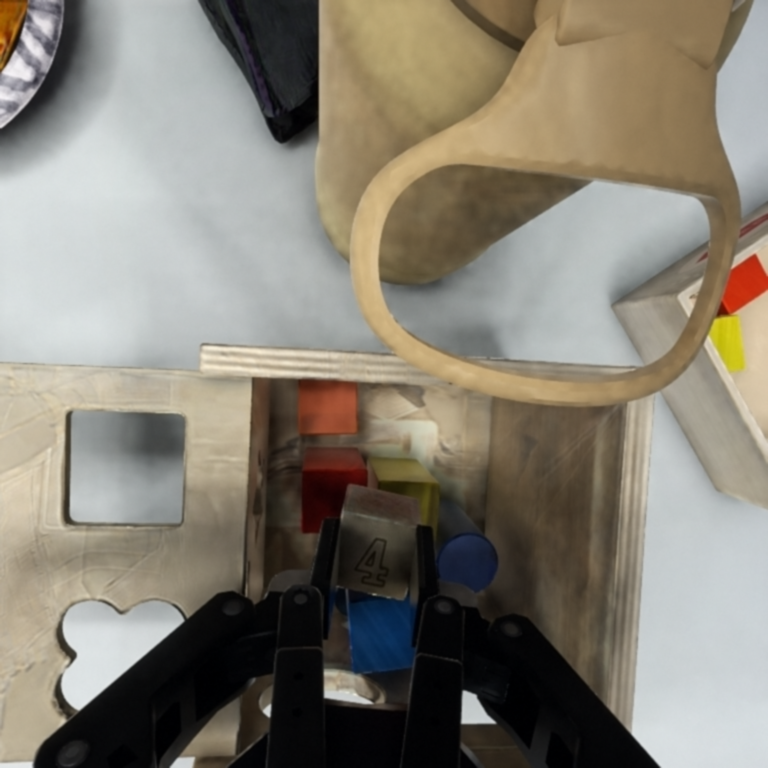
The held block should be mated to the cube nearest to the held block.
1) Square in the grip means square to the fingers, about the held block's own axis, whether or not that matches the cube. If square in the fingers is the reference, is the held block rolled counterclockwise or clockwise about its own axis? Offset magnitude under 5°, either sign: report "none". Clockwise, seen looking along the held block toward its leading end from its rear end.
Clockwise
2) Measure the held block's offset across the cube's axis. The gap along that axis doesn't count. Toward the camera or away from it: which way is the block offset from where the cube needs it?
Away
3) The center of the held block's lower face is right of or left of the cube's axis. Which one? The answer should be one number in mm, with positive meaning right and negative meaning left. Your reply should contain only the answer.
15
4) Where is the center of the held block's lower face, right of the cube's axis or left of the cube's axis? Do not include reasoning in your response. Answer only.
Right
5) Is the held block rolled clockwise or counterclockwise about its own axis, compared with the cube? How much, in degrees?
Clockwise, 11°
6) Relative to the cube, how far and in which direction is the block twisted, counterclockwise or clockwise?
It's twisted 11° clockwise.
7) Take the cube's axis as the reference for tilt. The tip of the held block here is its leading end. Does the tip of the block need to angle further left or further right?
Further left
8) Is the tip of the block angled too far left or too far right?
Too far right
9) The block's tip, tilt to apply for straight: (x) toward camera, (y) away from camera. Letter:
y
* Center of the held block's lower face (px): [375, 523]
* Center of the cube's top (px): [334, 501]
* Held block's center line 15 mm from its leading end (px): [375, 540]
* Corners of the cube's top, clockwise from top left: [301, 469], [368, 469], [366, 533], [300, 534]
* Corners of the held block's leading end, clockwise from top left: [348, 482], [419, 498], [402, 563], [333, 548]
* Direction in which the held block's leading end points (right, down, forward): [0.00, -0.18, 0.98]
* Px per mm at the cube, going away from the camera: 2.2
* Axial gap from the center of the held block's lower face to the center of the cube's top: 20 mm
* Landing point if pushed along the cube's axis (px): [371, 509]
